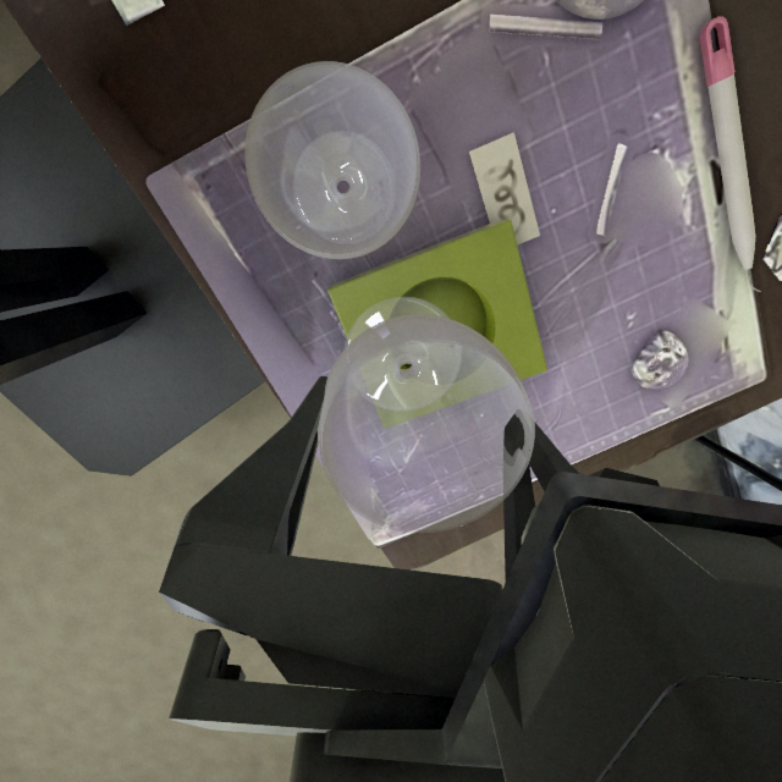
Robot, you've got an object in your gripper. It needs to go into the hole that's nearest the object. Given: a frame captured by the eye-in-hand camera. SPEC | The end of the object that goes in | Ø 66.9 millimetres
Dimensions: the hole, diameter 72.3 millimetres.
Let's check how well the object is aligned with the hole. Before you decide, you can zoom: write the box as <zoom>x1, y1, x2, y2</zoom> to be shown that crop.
<zoom>200, 180, 530, 510</zoom>
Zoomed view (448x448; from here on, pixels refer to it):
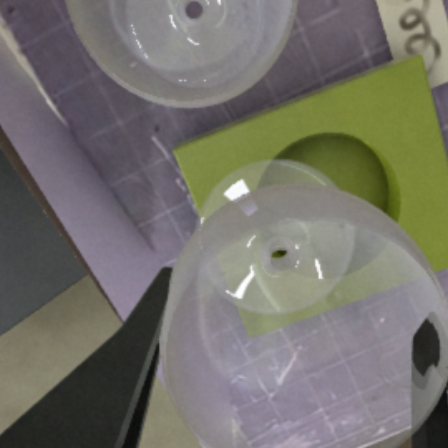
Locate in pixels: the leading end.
(275, 240)
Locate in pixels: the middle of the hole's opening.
(327, 208)
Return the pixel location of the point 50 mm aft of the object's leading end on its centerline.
(287, 281)
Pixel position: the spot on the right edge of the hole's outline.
(400, 208)
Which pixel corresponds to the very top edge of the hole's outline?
(330, 132)
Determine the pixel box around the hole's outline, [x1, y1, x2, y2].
[253, 133, 400, 278]
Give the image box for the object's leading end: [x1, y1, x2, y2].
[194, 158, 354, 313]
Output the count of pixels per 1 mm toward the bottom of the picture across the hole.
2.0
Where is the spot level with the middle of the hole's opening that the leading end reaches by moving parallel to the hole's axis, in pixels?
(267, 215)
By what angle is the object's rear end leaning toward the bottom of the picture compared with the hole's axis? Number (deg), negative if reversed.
1
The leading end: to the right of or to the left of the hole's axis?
left
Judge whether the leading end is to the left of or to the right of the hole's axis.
left
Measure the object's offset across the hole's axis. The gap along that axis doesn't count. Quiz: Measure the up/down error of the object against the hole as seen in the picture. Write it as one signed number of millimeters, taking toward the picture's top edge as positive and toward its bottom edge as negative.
-3 mm
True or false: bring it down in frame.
False
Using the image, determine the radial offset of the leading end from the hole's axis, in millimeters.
29 mm
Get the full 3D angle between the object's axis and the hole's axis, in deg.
1 degree
